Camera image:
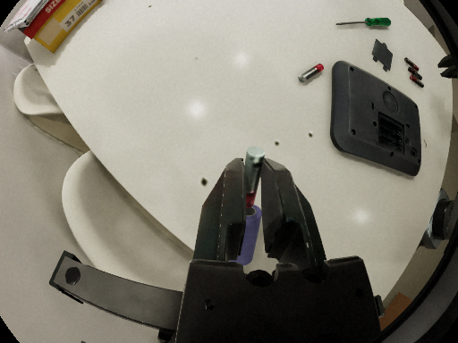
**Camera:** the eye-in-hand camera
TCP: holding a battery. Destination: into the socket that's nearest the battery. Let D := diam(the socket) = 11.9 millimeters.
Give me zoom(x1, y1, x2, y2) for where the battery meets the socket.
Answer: zoom(220, 140, 320, 240)
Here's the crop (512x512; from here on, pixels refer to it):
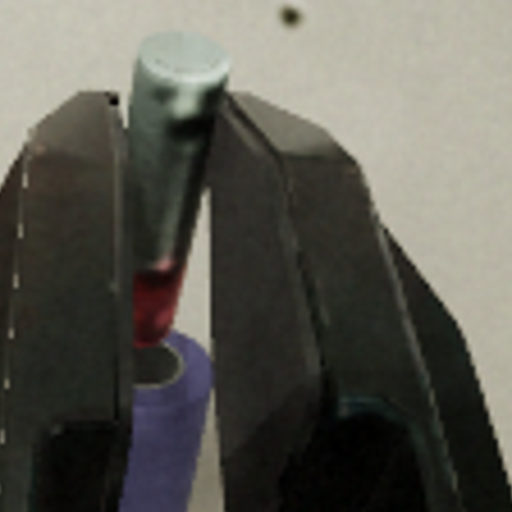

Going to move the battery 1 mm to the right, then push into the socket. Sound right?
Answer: Not yet. Swing the battery's tail end 2° to the left and 17° further from the camera, pivoting on its leading end. Then make that move, and guide it straight in.
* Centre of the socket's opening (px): [136, 360]
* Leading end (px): [134, 326]
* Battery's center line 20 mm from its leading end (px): [154, 220]
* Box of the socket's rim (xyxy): [94, 337, 179, 385]
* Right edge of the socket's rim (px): [179, 366]
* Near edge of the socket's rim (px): [133, 385]
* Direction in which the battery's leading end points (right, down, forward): [-0.06, 0.77, 0.64]
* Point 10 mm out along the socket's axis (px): [145, 299]
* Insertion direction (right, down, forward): [-0.07, 0.92, 0.38]
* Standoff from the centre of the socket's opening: 6 mm
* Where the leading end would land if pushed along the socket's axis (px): [130, 360]
